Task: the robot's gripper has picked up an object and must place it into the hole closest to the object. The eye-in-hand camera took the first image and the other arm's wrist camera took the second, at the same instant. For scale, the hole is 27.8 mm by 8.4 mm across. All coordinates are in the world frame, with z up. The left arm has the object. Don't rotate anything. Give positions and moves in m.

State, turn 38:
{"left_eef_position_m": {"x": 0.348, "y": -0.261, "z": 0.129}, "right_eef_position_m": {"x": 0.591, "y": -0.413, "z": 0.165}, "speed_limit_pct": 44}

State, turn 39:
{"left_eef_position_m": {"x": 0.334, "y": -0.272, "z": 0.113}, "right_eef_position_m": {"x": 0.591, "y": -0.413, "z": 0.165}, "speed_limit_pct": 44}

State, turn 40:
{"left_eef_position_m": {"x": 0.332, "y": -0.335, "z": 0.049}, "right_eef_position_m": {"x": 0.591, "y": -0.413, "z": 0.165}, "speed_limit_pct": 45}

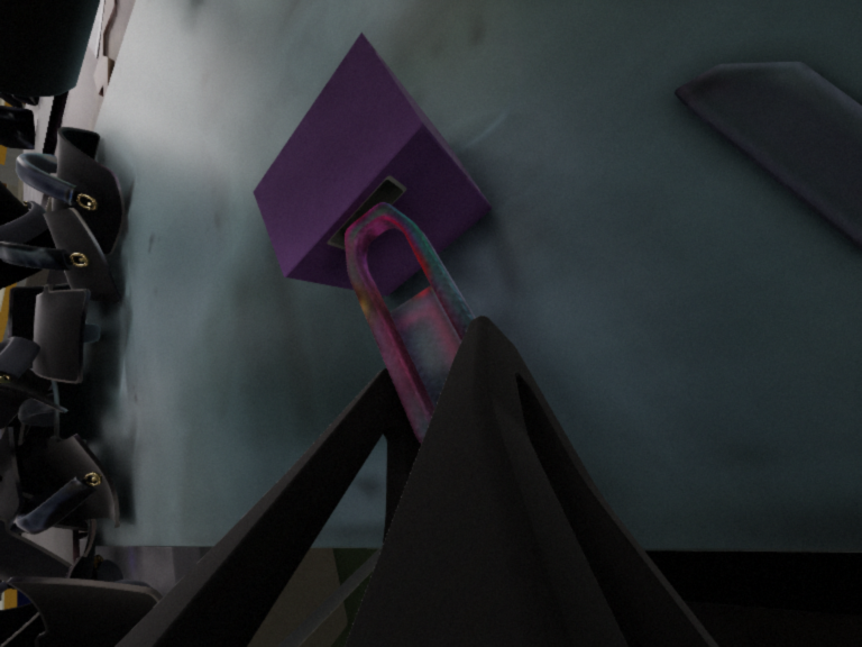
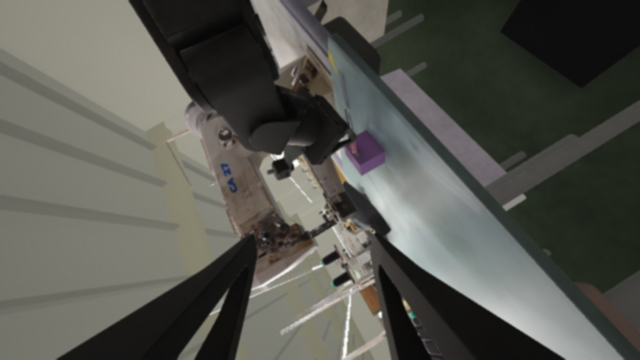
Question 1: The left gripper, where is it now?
{"x": 0.332, "y": -0.335, "z": 0.049}

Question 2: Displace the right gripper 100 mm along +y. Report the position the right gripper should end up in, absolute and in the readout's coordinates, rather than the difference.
{"x": 0.591, "y": -0.313, "z": 0.165}
